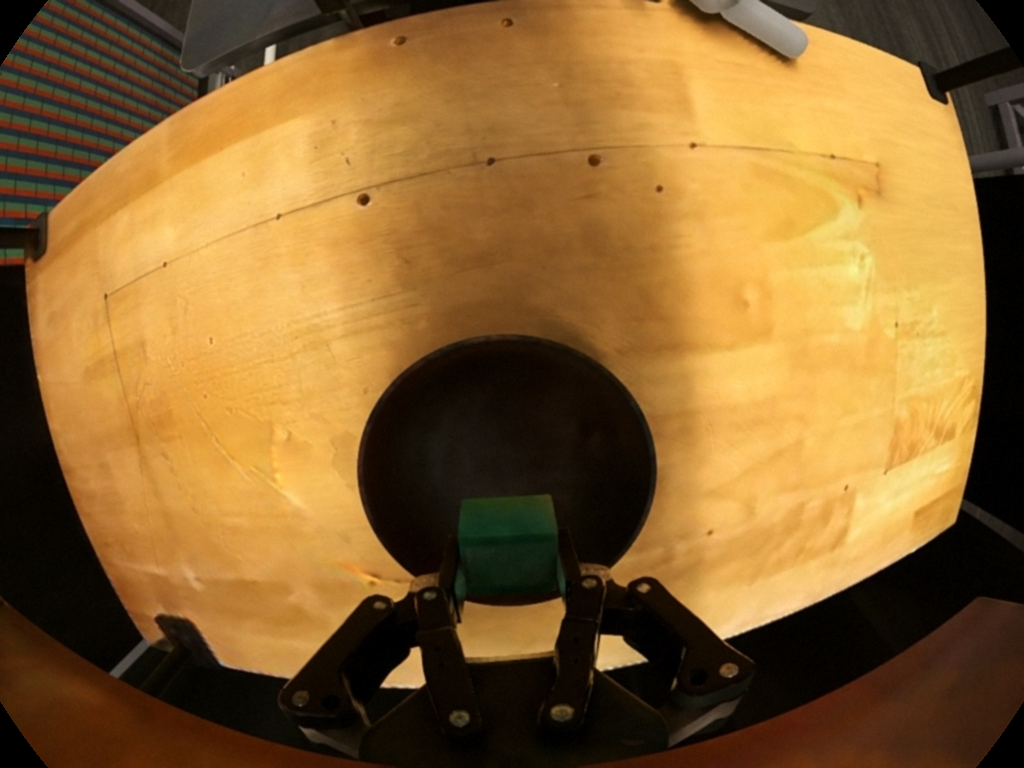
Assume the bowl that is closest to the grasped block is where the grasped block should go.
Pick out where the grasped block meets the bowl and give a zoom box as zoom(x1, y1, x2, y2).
zoom(340, 250, 800, 710)
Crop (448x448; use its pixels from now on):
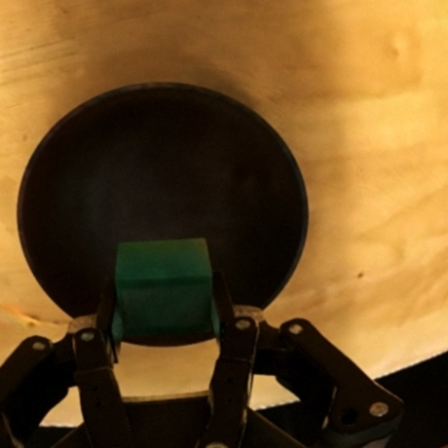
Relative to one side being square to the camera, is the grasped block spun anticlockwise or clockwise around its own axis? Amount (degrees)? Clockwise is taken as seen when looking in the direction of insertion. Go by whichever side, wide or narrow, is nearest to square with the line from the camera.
1° anticlockwise
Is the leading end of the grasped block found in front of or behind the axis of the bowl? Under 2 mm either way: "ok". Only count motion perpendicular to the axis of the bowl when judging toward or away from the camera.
ok
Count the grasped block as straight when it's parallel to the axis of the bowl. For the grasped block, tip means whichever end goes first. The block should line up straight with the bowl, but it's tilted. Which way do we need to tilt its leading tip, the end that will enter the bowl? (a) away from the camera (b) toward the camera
a
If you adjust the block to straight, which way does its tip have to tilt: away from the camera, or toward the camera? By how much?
Away from the camera, 9 degrees
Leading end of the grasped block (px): [163, 269]
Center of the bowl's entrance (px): [162, 235]
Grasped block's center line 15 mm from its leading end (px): [164, 291]
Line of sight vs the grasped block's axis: 40°
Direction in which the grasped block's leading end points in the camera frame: [-0.04, -0.35, 0.94]
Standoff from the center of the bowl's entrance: 35.5 mm
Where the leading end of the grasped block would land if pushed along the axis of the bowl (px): [164, 236]
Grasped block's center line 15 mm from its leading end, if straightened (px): [163, 287]
